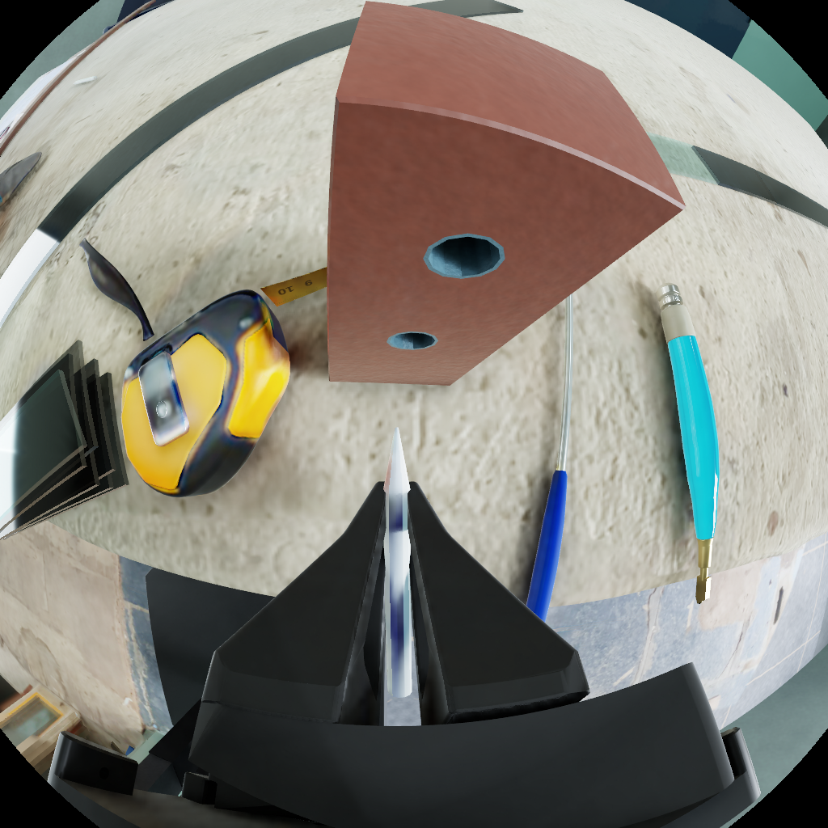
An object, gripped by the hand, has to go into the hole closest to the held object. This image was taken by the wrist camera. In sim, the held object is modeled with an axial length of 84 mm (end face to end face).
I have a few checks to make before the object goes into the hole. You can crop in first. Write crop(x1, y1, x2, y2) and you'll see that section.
crop(260, 280, 530, 550)
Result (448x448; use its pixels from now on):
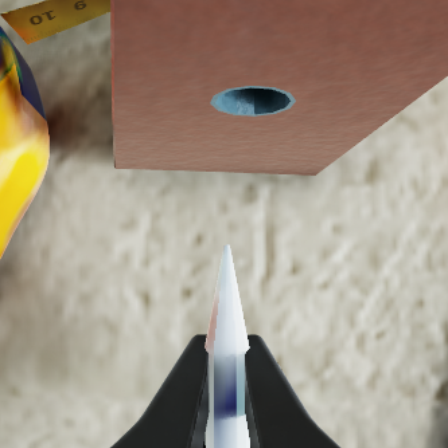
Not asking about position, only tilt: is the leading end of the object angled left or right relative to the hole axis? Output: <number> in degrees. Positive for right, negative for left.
1
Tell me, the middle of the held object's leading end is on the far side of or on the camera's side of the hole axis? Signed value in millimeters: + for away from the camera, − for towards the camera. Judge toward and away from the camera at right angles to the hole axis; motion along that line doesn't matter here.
7.2
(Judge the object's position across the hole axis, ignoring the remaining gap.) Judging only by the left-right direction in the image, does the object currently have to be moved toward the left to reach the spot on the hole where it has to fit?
No
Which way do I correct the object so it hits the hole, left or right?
right
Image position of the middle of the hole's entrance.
[252, 102]
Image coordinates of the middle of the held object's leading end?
[226, 245]
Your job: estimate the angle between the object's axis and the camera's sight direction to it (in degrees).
83 deg
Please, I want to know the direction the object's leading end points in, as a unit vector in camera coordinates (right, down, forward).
[-0.01, -0.99, 0.16]
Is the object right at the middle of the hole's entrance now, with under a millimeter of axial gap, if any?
no
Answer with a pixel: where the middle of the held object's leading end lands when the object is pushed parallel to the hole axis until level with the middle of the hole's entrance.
[225, 116]
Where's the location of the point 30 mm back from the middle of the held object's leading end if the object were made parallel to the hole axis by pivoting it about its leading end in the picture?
[229, 418]
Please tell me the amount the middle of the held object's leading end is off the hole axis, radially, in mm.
8.6 mm
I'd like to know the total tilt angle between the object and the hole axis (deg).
1 deg
